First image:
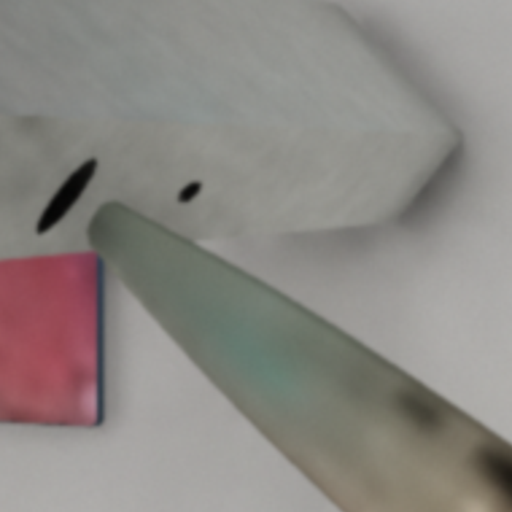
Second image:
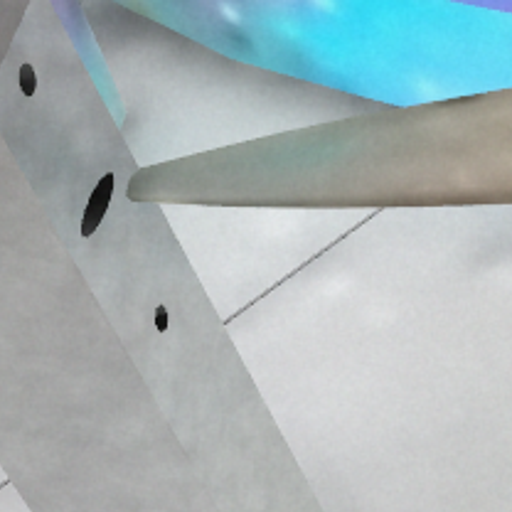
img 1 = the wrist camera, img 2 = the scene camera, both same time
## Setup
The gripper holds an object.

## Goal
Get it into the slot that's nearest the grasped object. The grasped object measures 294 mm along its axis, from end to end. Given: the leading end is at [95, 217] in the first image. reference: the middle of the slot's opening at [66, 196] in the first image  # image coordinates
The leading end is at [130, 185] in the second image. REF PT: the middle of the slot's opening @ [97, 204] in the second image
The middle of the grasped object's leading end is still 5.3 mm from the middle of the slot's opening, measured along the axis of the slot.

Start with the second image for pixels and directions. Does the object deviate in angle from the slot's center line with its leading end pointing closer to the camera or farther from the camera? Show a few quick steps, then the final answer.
If it were straight, the object would be seen about 62° from end-on
It's seen about 67° from end-on
Its rear end leans 67 - 62 = 5° farther from the camera, so its leading end points closer to the camera
Final answer: closer
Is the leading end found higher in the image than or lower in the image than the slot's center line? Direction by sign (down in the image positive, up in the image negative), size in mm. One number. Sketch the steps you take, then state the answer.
Leading end at [130, 185], slot at [97, 204]
Gap along the axis ≈ 5.3 mm
Pushed straight in, it lands at [97, 187]
Its miss has a component of 17.3 px up in the image
Scale that way ≈ 7.15 px/mm
Offset = 17.3 / 7.15 = 2.4 mm
Final answer: -2.4
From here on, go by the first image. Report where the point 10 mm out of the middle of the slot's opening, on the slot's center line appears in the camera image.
[125, 254]
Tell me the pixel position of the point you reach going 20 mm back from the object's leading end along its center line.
[225, 322]
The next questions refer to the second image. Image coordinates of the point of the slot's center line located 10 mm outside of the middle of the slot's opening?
[160, 201]
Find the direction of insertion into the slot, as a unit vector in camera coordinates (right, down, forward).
[-0.88, 0.00, 0.47]
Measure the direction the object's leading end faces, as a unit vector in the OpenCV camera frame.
[-0.92, 0.05, 0.38]
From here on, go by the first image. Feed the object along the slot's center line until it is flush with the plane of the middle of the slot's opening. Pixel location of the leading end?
[63, 186]
